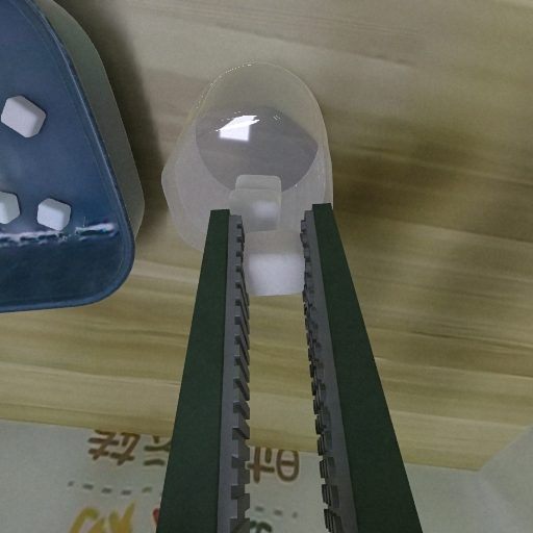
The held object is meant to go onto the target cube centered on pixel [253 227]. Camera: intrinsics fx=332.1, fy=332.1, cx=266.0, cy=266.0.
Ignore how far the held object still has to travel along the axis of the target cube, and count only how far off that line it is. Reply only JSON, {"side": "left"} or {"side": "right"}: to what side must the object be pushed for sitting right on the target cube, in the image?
{"side": "left"}

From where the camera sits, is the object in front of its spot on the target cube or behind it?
behind

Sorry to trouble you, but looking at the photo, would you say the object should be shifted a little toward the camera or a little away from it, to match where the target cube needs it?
toward

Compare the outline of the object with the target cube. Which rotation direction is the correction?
Clockwise

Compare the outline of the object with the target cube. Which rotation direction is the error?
Counterclockwise

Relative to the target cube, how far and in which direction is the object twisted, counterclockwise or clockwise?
It's twisted 7° counterclockwise.
